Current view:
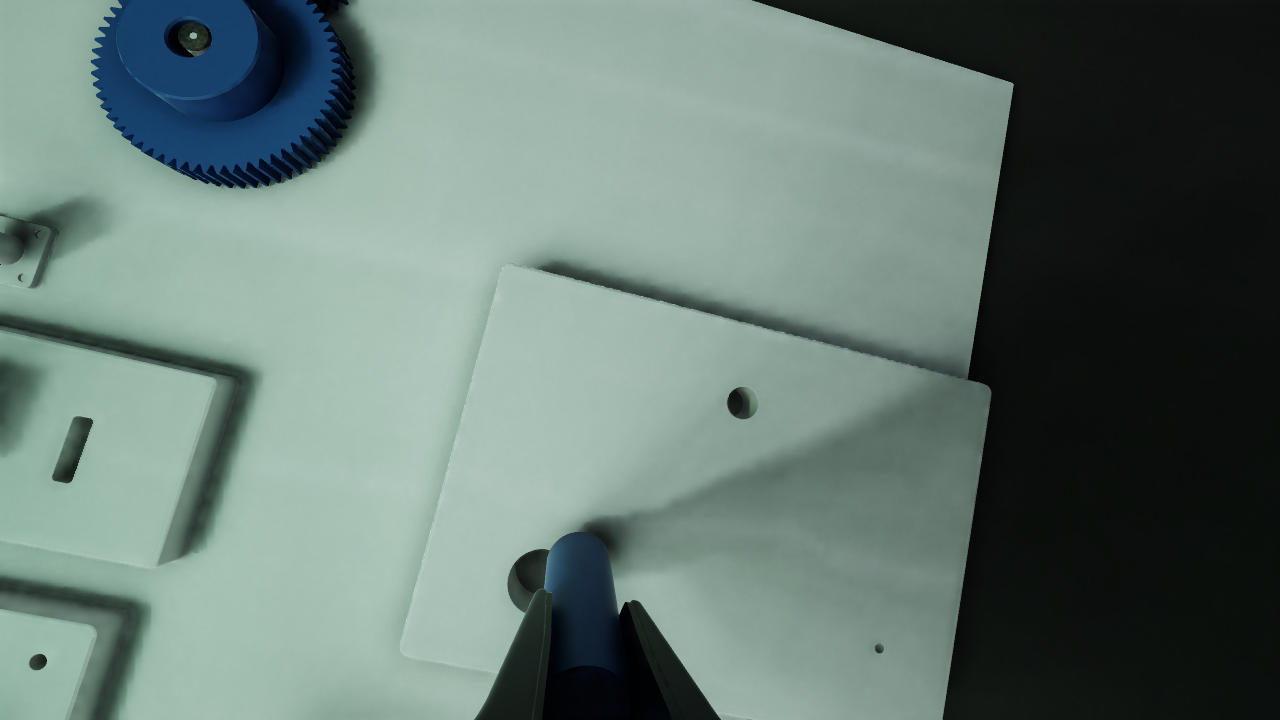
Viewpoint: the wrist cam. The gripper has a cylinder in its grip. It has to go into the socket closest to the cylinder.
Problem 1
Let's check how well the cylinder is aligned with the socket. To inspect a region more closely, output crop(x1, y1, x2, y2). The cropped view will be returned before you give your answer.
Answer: crop(380, 370, 730, 720)
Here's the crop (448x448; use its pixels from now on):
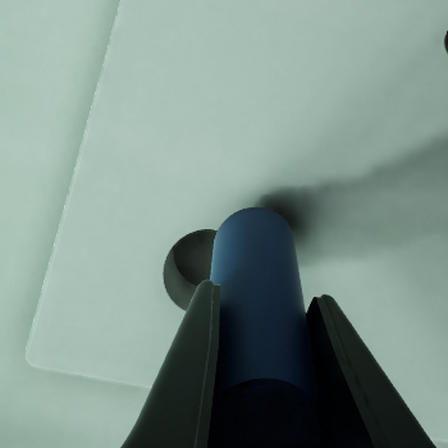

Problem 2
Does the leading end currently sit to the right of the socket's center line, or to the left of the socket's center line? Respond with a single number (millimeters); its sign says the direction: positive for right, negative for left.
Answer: 8.9

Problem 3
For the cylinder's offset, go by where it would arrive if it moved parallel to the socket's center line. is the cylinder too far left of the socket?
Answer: no

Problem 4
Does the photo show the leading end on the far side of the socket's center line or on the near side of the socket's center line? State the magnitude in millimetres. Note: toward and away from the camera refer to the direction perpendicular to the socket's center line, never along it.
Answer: near side, 8.1 mm

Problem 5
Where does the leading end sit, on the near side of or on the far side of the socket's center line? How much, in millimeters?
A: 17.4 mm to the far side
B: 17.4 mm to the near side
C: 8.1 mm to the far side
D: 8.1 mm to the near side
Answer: D

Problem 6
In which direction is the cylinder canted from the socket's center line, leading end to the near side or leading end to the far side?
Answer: near side

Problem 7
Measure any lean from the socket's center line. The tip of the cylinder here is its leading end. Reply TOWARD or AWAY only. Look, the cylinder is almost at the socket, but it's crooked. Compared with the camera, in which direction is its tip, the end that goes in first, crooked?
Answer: TOWARD

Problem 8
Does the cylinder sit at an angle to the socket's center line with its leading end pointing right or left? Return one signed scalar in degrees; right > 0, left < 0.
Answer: -3

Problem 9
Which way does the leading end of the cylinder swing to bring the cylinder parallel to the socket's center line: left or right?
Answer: right

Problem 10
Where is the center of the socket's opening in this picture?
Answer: (205, 271)

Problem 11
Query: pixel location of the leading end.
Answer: (254, 244)

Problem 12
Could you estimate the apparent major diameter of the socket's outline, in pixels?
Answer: 87 px

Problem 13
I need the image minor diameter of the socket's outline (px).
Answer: 81 px

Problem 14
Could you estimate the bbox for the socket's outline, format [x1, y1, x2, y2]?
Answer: [163, 229, 246, 314]

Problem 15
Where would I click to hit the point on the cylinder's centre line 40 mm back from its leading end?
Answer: (258, 387)

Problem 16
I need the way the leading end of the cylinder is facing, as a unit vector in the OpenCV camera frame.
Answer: [-0.14, -0.08, 0.99]

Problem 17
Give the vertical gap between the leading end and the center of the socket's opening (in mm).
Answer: 5.2 mm

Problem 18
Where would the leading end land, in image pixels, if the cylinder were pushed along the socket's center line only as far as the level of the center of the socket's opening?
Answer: (254, 236)
